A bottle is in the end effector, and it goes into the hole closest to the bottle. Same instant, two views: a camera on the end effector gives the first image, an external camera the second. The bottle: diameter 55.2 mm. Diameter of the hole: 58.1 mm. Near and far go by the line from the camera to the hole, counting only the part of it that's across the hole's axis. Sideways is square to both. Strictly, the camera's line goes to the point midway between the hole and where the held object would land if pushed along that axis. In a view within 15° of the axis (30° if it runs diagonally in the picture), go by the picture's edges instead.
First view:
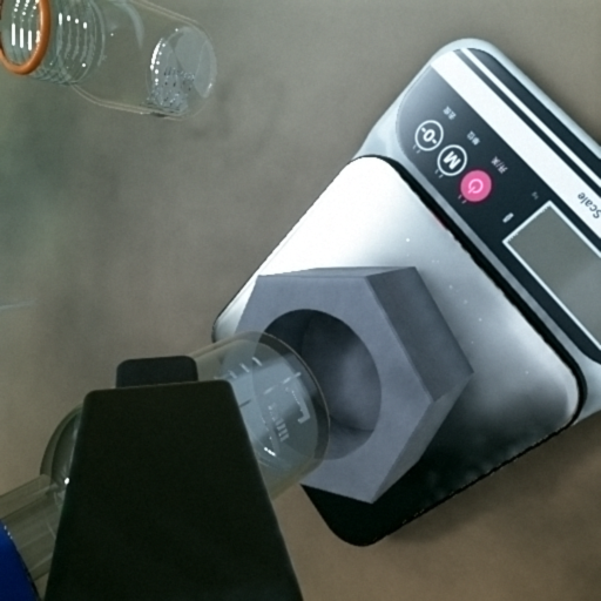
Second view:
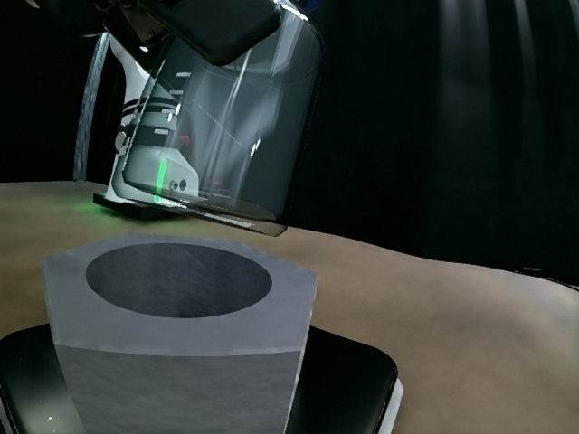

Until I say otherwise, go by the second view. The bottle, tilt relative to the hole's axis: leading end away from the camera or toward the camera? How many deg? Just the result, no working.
10 degrees toward
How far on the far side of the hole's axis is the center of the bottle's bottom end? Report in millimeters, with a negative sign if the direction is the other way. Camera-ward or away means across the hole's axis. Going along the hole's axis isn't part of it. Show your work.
The second view: leading end at x=196, y=217, hole at x=179, y=269
The first view: leading end at x=276, y=400, hole at x=311, y=384
Let g be the gap along the axis, d the offset away from the second view's camera, and s the offset to the right in the second view
s ≈ 4.5 mm
In the second view it looks 15.9 mm out along the axis: 0.93 g + 0.36 d - 0.01 s = 15.9
In the first view it looks -0.4 mm across the axis (down is positive): 0.89 d - 0.46 s = -0.4
Solving: g = 16.4 mm, d = 1.9 mm
So: 1.9
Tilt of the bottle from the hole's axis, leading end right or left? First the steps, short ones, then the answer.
Leading end at x=196, y=217
50 mm back along its center line: x=240, y=73
If it were straight, that would be at x=219, y=56
The difference has a component of 25.4 px right
At about 3.07 px/mm, that's 25.4 / 3.07 = 8.3 mm
Its tail end leans asin(8.3 / 50) = 10° that way, so its leading end points left
So: Left
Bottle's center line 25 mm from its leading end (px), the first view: x=221, y=431
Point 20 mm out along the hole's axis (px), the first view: x=280, y=399
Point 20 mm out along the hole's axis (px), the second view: x=182, y=205
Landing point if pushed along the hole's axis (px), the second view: x=193, y=268
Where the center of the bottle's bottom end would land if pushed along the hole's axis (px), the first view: x=302, y=388
